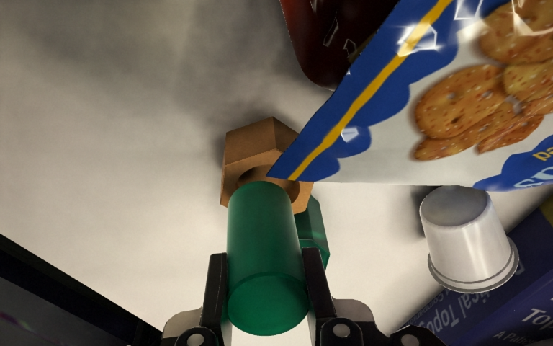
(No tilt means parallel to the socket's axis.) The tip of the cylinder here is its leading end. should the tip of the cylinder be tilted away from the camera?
no

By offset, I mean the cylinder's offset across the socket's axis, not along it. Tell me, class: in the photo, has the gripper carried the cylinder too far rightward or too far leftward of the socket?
It has carried it too far leftward.

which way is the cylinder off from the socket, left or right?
left
